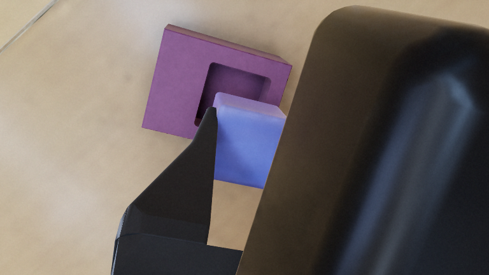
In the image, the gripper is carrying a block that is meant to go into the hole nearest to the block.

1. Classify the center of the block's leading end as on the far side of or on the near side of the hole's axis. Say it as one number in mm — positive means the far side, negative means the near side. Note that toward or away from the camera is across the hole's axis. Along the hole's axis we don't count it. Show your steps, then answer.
Leading end at [239, 130], hole at [232, 102]
Gap along the axis ≈ 27.2 mm
Pushed straight in, it lands at [233, 113]
Its miss has a component of 11.2 px to the far side
Scale that way ≈ 1.91 px/mm
Offset = 11.2 / 1.91 = 5.9 mm
Final answer: 5.9
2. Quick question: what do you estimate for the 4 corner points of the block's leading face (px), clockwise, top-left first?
[216, 90], [278, 105], [260, 167], [199, 155]
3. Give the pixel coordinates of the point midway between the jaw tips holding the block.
[245, 125]
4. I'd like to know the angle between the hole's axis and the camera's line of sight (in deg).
15°
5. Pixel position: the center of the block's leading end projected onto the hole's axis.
[238, 117]
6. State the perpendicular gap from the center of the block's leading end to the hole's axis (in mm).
6.1 mm
